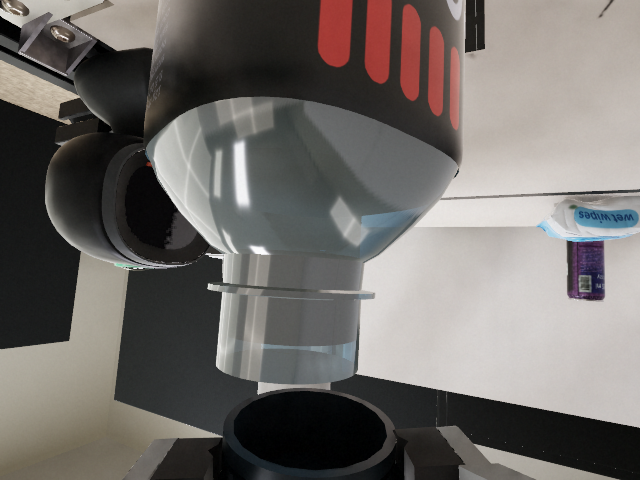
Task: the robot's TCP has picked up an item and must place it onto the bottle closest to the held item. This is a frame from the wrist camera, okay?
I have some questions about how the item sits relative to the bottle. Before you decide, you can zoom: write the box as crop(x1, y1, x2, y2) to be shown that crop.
crop(130, 90, 520, 480)
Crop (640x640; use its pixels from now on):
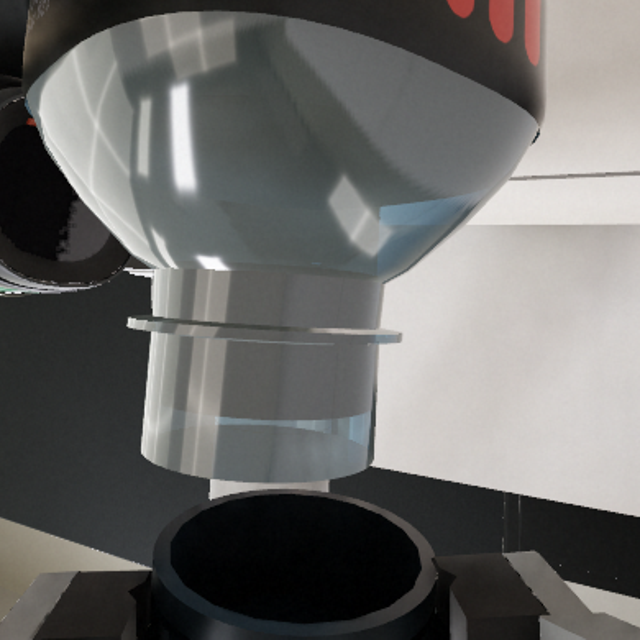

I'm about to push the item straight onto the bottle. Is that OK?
Not yet. Swing the item's tail end 6° closer to the camera, pivoting on its leading end. Move the item 6.1 mm left. Then slide it straight on.
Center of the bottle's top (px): (259, 448)
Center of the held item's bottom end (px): (296, 544)
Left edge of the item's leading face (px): (156, 538)
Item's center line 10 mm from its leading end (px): (292, 615)
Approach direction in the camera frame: [0.06, -0.99, 0.10]
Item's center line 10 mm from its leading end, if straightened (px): (291, 619)
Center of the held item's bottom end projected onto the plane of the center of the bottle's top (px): (301, 450)
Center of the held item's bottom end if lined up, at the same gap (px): (252, 542)
